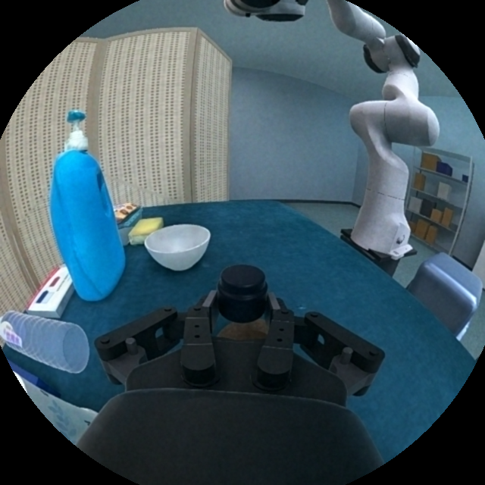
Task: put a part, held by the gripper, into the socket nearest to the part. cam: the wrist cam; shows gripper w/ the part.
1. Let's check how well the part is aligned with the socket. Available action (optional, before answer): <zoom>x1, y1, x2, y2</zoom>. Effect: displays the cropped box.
<zoom>160, 260, 320, 420</zoom>
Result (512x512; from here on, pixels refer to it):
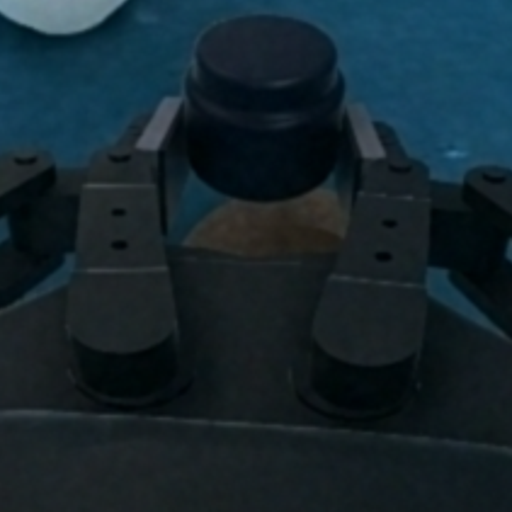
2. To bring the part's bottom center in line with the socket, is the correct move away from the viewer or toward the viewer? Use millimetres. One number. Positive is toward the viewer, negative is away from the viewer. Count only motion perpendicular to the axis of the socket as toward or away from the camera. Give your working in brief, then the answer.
Bottom at (262, 155), socket at (300, 281)
Gap along the axis ≈ 32.8 mm
Pushed straight in, it lands at (259, 225)
Its miss has a component of 52.4 px away from the viewer
Scale that way ≈ 2.71 px/mm
Offset = 52.4 / 2.71 = 19.3 mm
Final answer: 19.3
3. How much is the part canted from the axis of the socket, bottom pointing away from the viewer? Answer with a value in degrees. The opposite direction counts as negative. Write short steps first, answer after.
If it were straight, the part would be seen about 43° from end-on
It's seen about 50° from end-on
Its rear end leans 50 - 43 = 7° away from the viewer, so its bottom points toward the viewer
Final answer: -7
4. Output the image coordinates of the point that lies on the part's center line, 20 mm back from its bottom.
(264, 94)
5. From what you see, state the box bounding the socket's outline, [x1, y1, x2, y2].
[228, 225, 372, 343]
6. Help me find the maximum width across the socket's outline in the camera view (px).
144
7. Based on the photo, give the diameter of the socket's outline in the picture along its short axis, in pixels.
117
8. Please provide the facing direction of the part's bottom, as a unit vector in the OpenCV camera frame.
[-0.03, 0.94, 0.33]
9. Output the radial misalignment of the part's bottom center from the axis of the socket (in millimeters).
23.4
